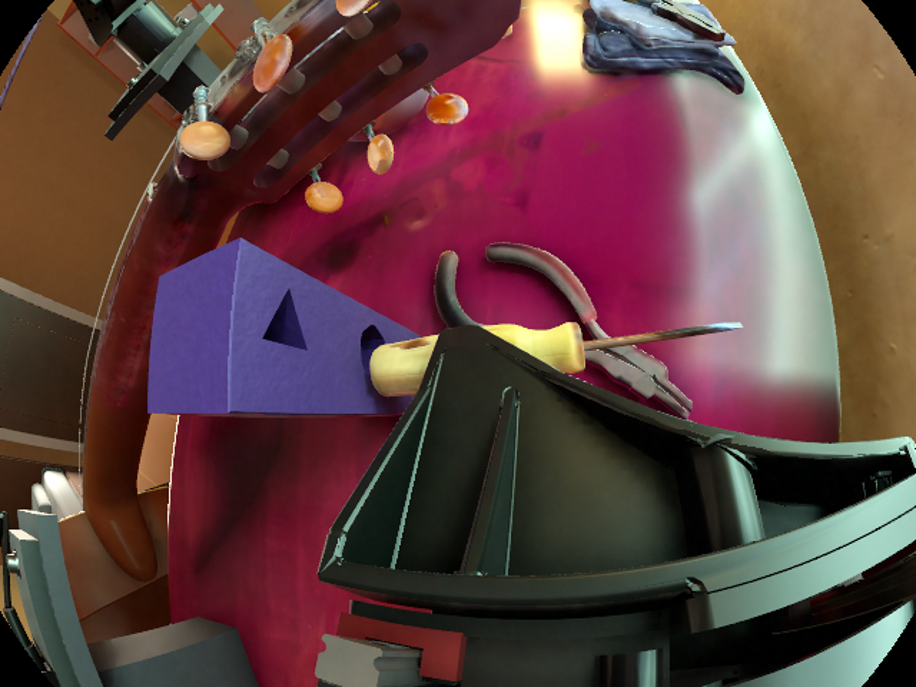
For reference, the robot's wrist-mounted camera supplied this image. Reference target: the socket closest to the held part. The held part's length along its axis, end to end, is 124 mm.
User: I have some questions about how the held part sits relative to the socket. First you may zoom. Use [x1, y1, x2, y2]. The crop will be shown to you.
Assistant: [300, 190, 610, 500]
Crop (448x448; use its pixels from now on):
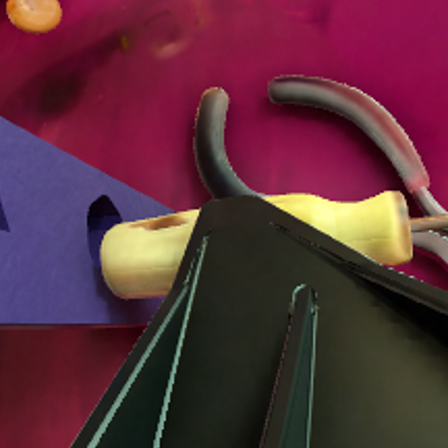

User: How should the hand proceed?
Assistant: Shift the held part 6.4 mm up in the image and 4.1 mm farther from the camera. Then guide it straight in.
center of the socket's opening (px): (107, 236)
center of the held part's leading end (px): (115, 262)
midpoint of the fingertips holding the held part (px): (279, 232)
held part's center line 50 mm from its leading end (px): (329, 236)
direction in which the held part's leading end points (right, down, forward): [-0.97, 0.13, 0.23]
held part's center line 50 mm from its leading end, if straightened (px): (329, 238)
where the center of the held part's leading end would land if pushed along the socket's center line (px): (102, 263)
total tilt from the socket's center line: 0.8°
